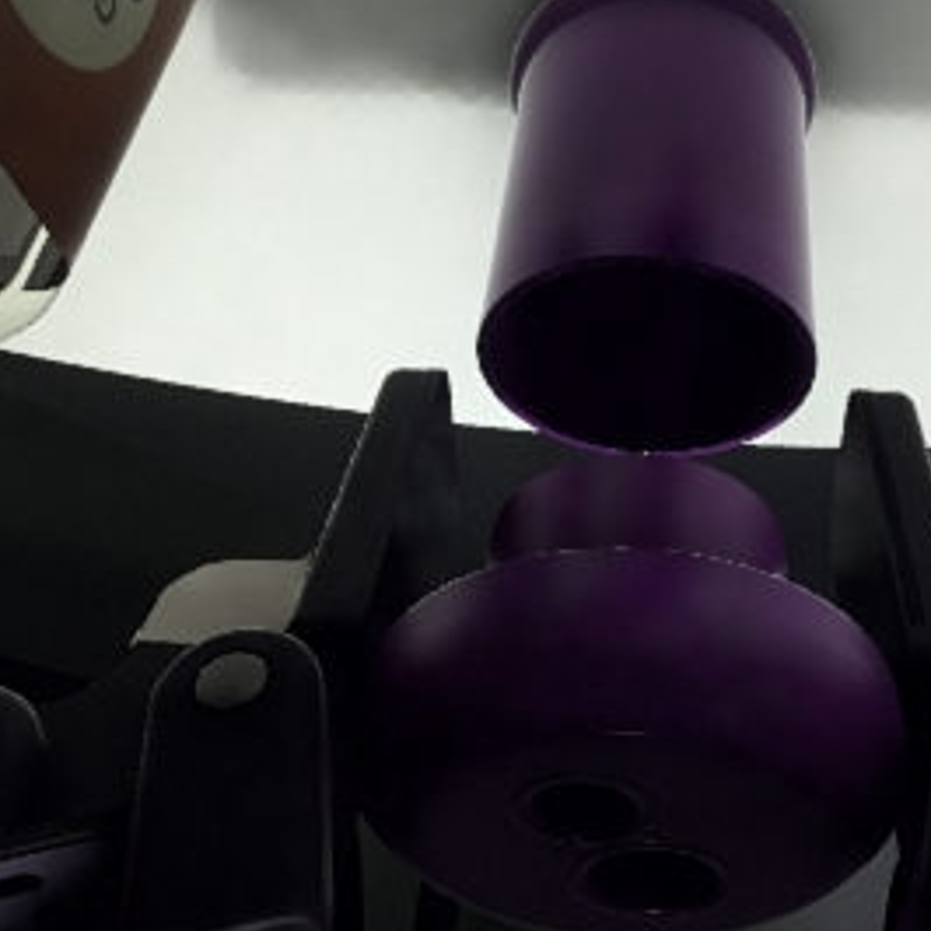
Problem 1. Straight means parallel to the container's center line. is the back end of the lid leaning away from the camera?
no
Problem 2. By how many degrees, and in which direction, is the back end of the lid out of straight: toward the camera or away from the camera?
13°, toward the camera
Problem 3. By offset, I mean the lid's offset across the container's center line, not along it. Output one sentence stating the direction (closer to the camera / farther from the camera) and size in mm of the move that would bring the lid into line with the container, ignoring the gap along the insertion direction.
Move it 12.4 mm farther from the camera.
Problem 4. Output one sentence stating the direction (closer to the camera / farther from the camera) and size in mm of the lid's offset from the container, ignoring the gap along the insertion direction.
The lid is 12.4 mm closer to the camera.
